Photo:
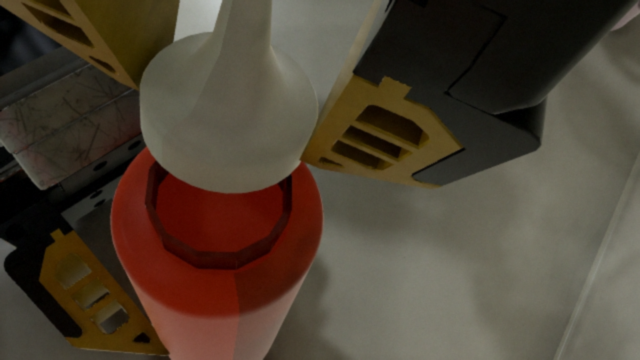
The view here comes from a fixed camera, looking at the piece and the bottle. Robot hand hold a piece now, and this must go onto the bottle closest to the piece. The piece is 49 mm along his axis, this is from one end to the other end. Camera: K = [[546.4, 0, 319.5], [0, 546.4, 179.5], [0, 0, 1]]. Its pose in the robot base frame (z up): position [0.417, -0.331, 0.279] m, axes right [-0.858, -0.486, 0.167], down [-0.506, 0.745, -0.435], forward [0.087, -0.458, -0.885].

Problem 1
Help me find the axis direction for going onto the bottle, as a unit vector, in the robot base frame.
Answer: [0.00, 0.00, -1.00]
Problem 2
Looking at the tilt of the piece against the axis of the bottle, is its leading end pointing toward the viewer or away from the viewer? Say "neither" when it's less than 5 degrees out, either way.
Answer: toward
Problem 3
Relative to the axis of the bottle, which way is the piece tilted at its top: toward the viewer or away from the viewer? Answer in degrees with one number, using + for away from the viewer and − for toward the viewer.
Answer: 7.7
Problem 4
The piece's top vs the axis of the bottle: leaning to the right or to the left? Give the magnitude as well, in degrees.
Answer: right, 4.8 degrees
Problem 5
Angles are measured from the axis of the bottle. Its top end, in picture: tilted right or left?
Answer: right
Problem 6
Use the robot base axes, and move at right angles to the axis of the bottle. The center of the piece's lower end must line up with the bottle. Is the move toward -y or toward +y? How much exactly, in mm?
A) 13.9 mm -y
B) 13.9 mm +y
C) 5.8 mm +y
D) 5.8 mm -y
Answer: B
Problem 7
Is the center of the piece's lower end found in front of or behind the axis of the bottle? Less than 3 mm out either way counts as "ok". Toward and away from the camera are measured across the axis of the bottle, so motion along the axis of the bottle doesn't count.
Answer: behind
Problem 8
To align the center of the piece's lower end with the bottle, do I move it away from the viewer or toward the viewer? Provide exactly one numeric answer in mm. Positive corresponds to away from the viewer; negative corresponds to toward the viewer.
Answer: -15.8
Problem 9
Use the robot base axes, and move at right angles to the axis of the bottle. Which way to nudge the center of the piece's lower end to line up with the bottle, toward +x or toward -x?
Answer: -x
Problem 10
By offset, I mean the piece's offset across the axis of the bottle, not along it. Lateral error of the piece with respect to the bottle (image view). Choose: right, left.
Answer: Right
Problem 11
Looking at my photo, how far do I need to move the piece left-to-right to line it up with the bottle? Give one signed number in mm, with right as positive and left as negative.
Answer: -1.2 mm
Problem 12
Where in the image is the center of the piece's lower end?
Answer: (227, 125)
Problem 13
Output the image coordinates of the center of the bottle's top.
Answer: (221, 188)
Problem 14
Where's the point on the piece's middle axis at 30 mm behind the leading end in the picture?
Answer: (243, 31)
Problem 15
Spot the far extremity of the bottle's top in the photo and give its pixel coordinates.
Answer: (222, 125)
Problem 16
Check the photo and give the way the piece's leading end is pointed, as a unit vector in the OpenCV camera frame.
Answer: [-0.24, 0.55, 0.80]
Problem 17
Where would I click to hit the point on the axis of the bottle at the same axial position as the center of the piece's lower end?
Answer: (221, 183)
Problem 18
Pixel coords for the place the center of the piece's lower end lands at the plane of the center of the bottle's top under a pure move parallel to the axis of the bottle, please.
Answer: (227, 131)
